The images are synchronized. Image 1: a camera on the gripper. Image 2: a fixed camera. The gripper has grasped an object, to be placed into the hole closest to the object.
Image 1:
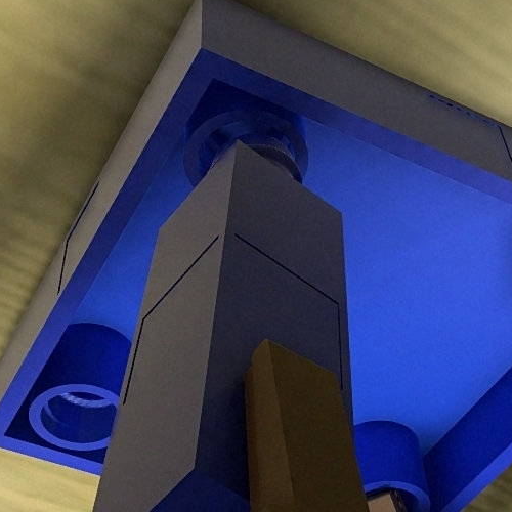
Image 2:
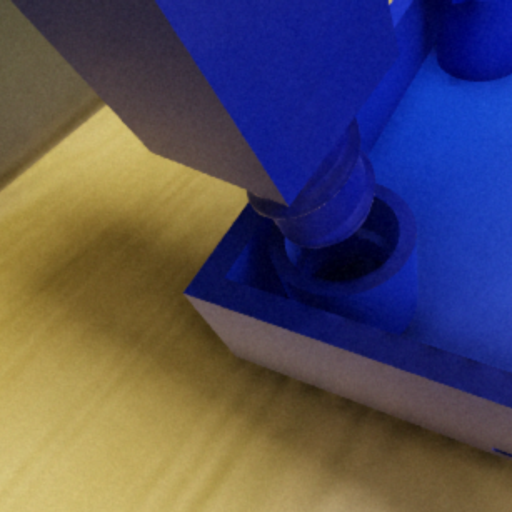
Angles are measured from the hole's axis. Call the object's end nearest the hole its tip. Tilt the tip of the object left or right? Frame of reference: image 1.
Left

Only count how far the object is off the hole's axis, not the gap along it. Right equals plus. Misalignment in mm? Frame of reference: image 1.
1.9 mm

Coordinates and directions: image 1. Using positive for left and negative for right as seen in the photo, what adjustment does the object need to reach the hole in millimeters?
+1.9 mm

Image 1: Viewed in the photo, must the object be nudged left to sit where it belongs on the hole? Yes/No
Yes

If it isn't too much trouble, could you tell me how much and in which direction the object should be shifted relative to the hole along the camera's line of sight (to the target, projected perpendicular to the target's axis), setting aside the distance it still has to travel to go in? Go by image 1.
2.2 mm away from the camera

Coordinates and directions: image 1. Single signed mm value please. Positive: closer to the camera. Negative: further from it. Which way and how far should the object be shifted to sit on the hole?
-2.2

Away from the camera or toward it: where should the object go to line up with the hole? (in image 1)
Away from it

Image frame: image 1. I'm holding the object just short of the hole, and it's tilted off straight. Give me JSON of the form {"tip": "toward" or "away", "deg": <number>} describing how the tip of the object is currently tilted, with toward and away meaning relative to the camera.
{"tip": "away", "deg": 9}

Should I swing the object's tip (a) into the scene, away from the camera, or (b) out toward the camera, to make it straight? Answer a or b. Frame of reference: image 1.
b

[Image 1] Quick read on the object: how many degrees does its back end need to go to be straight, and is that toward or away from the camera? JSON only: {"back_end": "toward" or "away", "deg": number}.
{"back_end": "away", "deg": 9}
